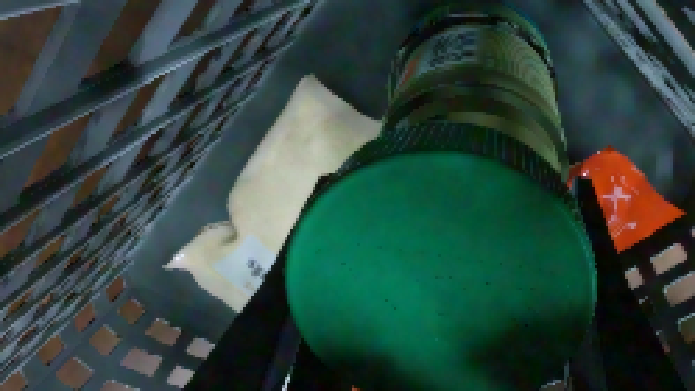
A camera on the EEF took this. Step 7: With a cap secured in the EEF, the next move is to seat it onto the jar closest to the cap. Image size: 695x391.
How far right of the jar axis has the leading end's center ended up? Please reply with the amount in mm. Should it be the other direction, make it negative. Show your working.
Leading end at (450, 252), jar at (469, 195)
Gap along the axis ≈ 32.1 mm
Pushed straight on, it lands at (459, 176)
Its miss has a component of 11.6 px left
Scale that way ≈ 3.2 px/mm
Offset = 11.6 / 3.2 = 3.6 mm
Answer: -3.6
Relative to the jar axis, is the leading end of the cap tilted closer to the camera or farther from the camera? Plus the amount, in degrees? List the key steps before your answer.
Leading end at (450, 252)
20 mm back along its center line: (440, 300)
If it were straight, that would be at (442, 319)
The difference has a component of 15.9 px closer to the camera
At about 2.91 px/mm, that's 15.9 / 2.91 = 5.5 mm
Its rear end leans asin(5.5 / 20) = 16° that way, so its leading end points farther from the camera
Answer: farther, 16°
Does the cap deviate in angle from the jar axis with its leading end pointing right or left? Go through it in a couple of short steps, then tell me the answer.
Leading end at (450, 252)
20 mm back along its center line: (440, 300)
If it were straight, that would be at (442, 319)
The difference has a component of 3.5 px left
At about 4.72 px/mm, that's 3.5 / 4.72 = 0.7 mm
Its rear end leans asin(0.7 / 20) = 2° that way, so its leading end points right
Answer: right
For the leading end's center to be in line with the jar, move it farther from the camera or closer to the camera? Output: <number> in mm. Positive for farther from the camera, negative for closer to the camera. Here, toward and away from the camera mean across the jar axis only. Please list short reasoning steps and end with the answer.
Leading end at (450, 252), jar at (469, 195)
Gap along the axis ≈ 32.1 mm
Pushed straight on, it lands at (459, 176)
Its miss has a component of 18.5 px closer to the camera
Scale that way ≈ 2.52 px/mm
Offset = 18.5 / 2.52 = 7.3 mm
Answer: 7.3
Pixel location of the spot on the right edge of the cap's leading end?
(582, 266)
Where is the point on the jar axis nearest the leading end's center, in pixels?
(462, 272)
